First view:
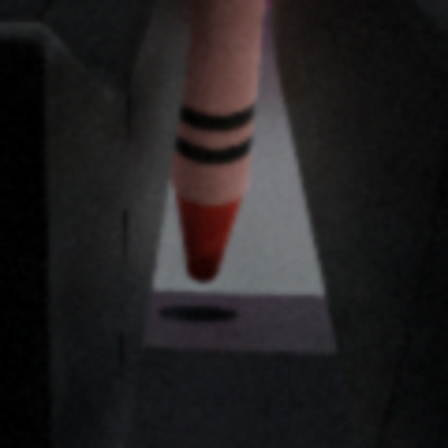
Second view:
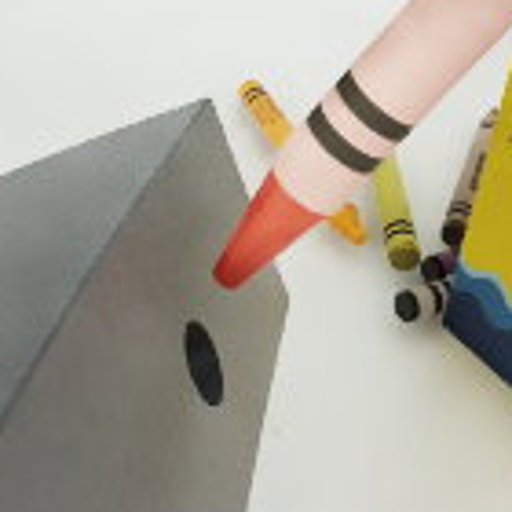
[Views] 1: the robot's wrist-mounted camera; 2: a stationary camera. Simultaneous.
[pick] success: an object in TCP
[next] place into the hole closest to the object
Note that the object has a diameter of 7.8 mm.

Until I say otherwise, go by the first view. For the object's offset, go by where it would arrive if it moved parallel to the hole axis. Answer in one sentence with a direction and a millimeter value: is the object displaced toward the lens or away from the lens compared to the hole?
It is displaced 8.5 mm toward the lens.
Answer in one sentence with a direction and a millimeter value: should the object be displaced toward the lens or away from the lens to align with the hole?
It should be displaced 8.5 mm away from the lens.
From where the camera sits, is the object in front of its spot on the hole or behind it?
in front
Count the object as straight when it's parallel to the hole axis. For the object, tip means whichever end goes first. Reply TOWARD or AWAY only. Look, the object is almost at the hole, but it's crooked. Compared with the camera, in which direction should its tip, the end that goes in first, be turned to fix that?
TOWARD
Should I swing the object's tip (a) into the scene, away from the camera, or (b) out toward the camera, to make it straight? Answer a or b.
b
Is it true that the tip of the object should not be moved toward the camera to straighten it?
No
